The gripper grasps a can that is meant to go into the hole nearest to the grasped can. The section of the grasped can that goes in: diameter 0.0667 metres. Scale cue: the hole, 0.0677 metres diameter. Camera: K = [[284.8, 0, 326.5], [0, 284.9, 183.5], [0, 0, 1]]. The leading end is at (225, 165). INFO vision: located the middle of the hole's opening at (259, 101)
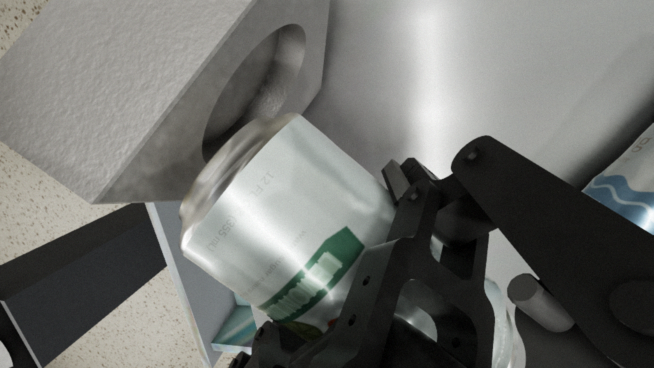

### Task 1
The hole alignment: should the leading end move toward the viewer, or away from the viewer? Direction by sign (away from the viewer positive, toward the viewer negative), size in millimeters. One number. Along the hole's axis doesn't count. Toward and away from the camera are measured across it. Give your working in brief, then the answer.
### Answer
Leading end at (225, 165), hole at (259, 101)
Gap along the axis ≈ 7.9 mm
Pushed straight in, it lands at (208, 153)
Its miss has a component of 9.9 px toward the viewer
Scale that way ≈ 0.88 px/mm
Offset = 9.9 / 0.88 = 11.2 mm
Answer: 11.2

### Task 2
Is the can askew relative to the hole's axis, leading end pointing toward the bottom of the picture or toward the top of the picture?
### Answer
up

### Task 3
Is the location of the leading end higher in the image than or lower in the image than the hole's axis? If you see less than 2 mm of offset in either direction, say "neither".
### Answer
lower

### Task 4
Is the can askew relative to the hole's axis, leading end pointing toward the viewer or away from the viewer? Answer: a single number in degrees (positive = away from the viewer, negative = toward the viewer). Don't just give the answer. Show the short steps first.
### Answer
Leading end at (225, 165)
50 mm back along its center line: (326, 245)
If it were straight, that would be at (331, 241)
The difference has a component of 1.9 px away from the viewer
At about 0.53 px/mm, that's 1.9 / 0.53 = 3.6 mm
Its back end leans asin(3.6 / 50) = 4° that way, so its leading end points toward the viewer
Answer: -4
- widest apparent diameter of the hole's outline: 167 px
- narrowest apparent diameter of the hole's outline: 58 px
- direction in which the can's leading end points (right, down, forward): [-0.77, -0.63, -0.09]
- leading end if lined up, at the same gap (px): (274, 112)
